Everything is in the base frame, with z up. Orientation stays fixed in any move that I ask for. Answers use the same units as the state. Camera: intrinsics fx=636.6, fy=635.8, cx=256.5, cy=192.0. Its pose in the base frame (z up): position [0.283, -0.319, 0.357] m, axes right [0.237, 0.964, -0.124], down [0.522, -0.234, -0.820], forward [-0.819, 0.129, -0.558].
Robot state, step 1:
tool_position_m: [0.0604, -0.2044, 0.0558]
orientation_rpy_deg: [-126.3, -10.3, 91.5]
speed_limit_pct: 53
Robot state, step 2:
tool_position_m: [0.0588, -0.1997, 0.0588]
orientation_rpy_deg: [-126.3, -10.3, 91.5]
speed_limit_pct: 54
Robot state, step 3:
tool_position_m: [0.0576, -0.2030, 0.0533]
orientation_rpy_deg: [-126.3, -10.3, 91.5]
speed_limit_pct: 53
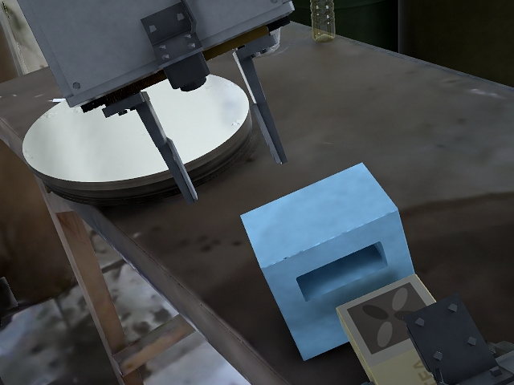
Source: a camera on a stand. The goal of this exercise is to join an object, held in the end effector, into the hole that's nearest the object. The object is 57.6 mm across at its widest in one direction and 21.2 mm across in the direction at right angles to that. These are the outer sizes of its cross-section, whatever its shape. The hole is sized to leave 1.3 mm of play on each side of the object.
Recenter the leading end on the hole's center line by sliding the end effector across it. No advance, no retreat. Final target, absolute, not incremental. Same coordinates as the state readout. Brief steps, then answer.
Now at [0.0576, -0.2030, 0.0533]
Move by [0.0000, -0.0189, 0.0206]
x: 0.0576 + 0.0000 = 0.0576
y: -0.2030 - 0.0189 = -0.2219
z: 0.0533 + 0.0206 = 0.0739
Answer: [0.0576, -0.2219, 0.0739]
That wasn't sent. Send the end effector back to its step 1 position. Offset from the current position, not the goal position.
[0.0028, -0.0014, 0.0025]
